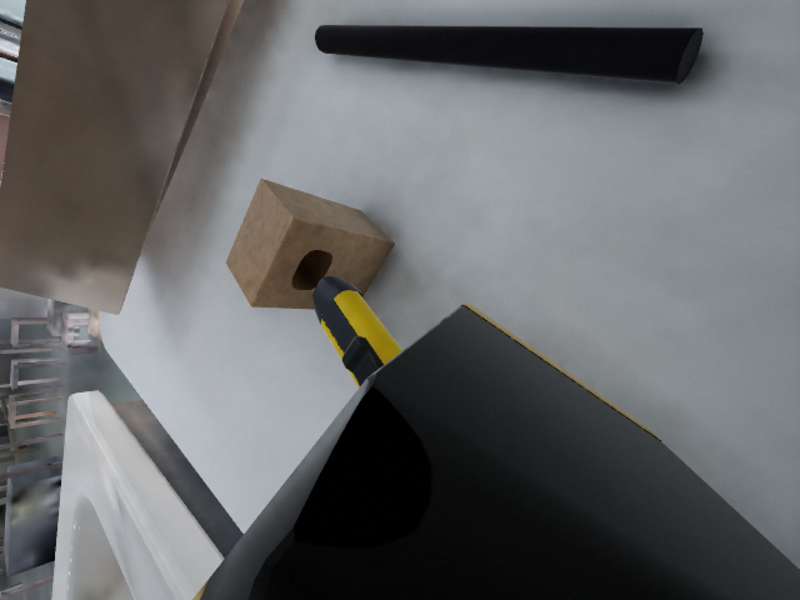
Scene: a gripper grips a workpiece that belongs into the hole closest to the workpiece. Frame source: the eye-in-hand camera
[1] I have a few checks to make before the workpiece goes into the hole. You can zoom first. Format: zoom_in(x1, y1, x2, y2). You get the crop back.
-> zoom_in(220, 160, 410, 350)
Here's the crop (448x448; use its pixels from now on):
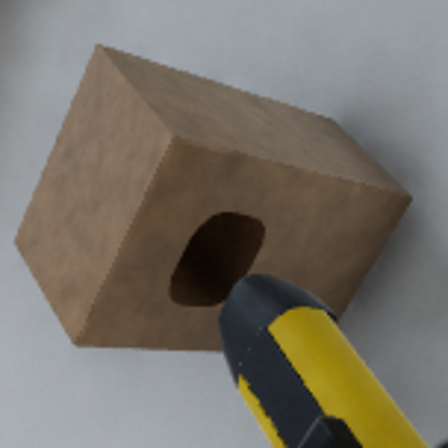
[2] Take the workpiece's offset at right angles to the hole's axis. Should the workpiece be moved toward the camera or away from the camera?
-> away from the camera
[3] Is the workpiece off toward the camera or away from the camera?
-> toward the camera
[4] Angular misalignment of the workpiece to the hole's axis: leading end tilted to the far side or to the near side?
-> far side
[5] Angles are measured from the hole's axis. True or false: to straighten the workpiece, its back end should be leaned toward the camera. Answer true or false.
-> false
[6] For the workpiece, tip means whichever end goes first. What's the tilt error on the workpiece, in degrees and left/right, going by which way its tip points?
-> 3° right
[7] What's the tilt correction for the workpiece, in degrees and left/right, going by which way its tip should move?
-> 3° left
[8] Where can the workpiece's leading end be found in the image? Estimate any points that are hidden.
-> (251, 300)
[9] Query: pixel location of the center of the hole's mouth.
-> (217, 261)
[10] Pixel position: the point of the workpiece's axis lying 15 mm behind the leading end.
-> (305, 380)
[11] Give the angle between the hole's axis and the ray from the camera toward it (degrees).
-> 47
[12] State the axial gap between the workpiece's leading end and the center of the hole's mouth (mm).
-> 11.8
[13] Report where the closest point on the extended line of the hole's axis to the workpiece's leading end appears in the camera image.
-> (259, 315)
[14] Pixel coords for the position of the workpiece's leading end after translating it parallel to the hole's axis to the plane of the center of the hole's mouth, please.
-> (208, 246)
